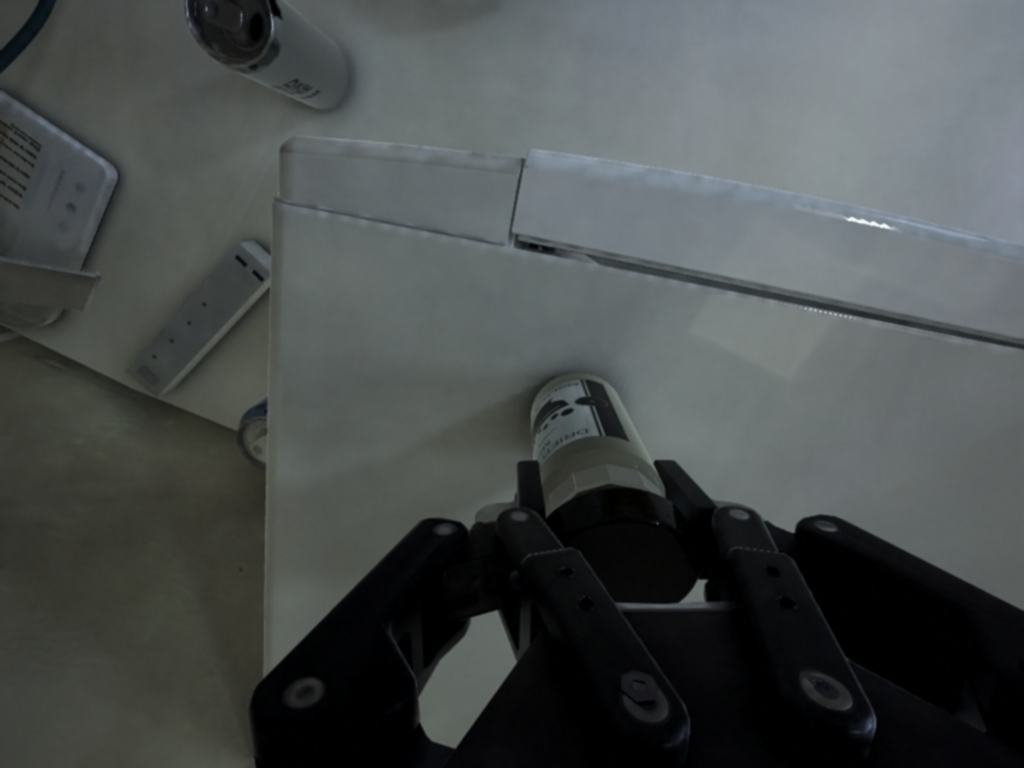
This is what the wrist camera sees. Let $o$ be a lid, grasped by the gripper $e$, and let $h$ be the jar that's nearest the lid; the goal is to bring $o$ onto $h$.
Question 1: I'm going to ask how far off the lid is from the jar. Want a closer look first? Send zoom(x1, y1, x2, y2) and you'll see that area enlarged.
zoom(500, 400, 760, 660)
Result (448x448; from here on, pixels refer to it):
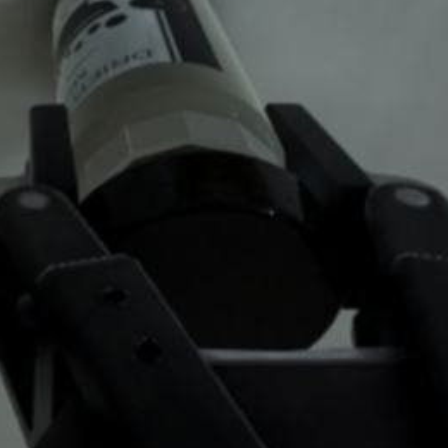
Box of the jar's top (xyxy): [79, 138, 298, 318]
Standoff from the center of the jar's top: 4 mm
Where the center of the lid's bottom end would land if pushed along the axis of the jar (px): (187, 230)
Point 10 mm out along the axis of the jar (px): (198, 272)
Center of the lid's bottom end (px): (191, 246)
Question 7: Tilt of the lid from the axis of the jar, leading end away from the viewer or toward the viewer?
Toward
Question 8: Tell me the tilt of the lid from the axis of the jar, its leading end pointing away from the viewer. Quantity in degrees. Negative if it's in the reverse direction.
-10.4
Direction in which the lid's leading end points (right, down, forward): [-0.01, -0.52, 0.85]
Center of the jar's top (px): (187, 232)
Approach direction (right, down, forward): [0.01, -0.36, 0.93]
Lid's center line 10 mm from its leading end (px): (202, 297)
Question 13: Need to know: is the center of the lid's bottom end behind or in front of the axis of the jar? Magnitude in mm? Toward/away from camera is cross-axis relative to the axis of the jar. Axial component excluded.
0 mm
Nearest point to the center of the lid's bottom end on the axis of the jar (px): (192, 248)
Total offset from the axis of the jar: 0 mm
